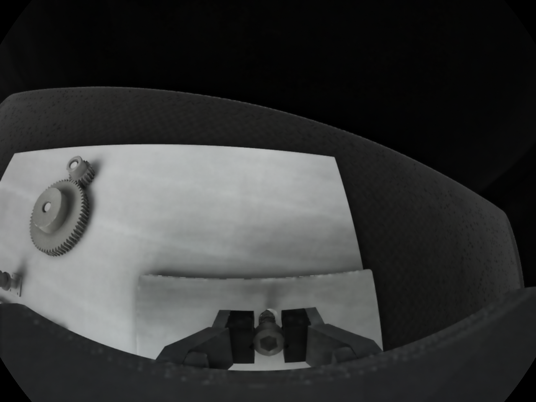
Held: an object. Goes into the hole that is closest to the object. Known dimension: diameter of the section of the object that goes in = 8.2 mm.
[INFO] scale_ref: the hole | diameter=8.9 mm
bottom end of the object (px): (266, 317)
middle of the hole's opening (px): (269, 316)
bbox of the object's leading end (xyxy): [258, 310, 274, 324]
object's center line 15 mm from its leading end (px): (267, 329)
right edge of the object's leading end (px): (274, 318)
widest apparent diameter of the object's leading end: 16 px
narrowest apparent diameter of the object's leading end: 14 px
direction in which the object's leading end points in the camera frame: [-0.03, 0.16, 0.99]
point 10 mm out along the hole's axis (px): (274, 316)
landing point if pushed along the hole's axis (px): (263, 317)
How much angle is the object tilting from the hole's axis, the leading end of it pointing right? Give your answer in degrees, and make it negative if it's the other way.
+9
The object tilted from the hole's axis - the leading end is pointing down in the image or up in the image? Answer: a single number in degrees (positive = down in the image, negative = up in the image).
-21
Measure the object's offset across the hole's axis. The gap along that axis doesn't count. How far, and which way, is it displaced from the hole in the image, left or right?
4 mm left
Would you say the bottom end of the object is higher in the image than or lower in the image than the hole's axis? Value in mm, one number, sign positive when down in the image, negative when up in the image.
0
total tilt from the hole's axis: 23°
